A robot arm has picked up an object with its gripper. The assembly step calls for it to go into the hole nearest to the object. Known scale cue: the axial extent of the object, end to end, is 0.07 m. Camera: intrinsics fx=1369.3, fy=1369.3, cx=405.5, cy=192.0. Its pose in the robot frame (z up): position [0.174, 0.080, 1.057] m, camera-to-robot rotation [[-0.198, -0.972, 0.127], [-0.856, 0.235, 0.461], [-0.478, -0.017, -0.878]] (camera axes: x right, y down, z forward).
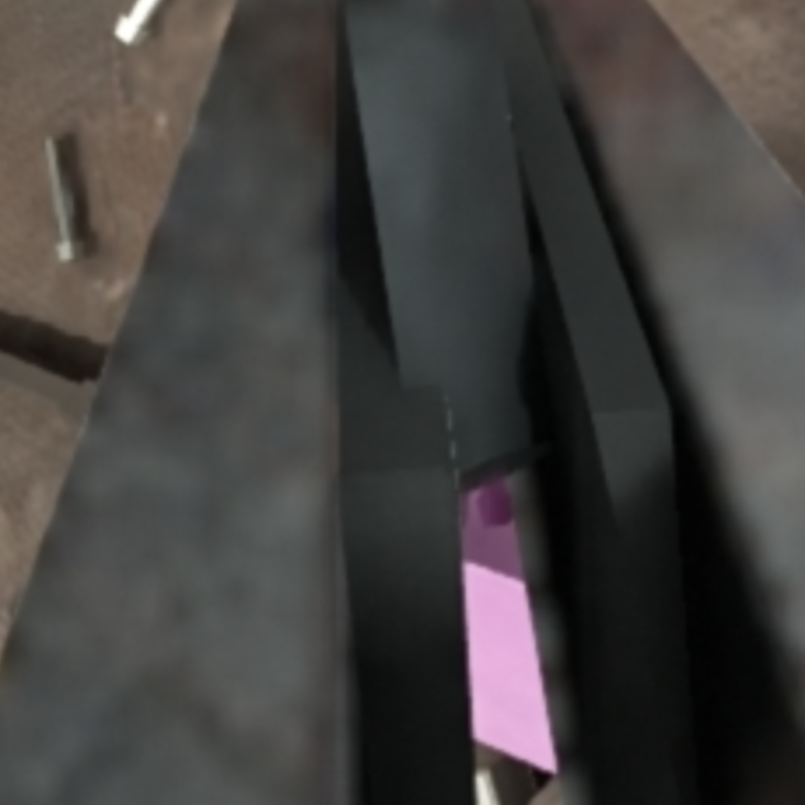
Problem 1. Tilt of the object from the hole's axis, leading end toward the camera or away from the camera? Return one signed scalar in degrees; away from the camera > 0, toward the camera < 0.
26
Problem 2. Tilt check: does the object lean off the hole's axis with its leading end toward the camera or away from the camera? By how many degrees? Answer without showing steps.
away, 26°
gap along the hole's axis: 1 mm
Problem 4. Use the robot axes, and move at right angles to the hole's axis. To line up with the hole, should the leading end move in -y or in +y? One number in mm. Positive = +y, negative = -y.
-2
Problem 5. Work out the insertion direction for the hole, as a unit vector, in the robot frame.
[-0.73, 0.39, -0.57]
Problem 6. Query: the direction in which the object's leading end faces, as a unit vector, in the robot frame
[-0.36, 0.46, -0.81]
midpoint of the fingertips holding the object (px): x=435, y=152
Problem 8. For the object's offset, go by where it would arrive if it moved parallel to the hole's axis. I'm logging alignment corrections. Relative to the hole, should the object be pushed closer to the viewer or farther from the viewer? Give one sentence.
It should be pushed farther from the viewer.
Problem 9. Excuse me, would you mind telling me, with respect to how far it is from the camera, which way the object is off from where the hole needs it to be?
Too near the camera
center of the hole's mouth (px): x=501, y=498
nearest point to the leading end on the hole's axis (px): x=501, y=489
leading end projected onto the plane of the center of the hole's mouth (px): x=462, y=528
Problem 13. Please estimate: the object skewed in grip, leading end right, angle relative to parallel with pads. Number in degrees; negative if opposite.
2
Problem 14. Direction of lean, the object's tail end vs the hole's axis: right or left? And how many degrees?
0°
